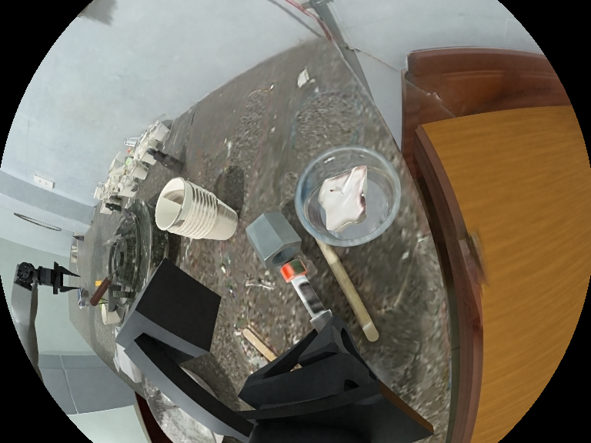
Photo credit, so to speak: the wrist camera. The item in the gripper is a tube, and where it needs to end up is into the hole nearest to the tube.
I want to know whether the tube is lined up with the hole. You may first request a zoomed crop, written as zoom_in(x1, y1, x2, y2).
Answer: zoom_in(250, 230, 360, 340)
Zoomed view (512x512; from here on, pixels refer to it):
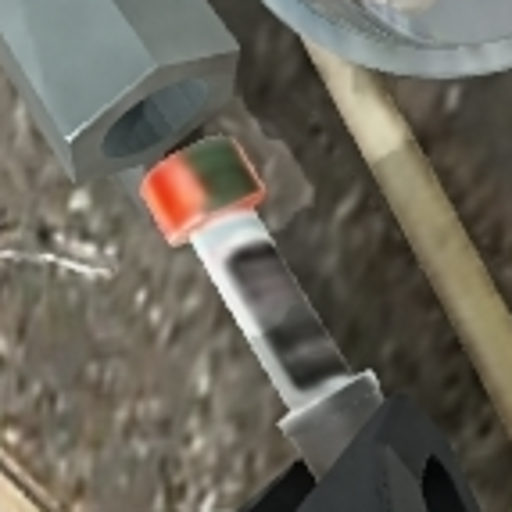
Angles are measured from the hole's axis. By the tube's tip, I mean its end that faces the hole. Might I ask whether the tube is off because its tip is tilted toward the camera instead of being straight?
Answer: Yes
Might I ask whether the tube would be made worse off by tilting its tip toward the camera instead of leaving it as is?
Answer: Yes
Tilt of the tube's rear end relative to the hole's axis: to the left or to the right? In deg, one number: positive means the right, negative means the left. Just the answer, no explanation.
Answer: -4
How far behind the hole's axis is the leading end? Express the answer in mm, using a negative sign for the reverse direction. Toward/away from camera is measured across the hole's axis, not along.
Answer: +8
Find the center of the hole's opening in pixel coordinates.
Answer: (155, 119)
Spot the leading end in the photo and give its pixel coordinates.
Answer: (185, 160)
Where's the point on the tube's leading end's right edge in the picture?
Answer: (232, 133)
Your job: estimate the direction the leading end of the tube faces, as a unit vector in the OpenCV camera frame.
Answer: [-0.49, -0.78, 0.39]
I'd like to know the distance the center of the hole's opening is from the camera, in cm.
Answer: 17.3 cm
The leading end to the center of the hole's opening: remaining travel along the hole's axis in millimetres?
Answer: 7 mm
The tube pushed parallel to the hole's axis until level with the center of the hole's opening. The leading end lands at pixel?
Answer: (165, 131)
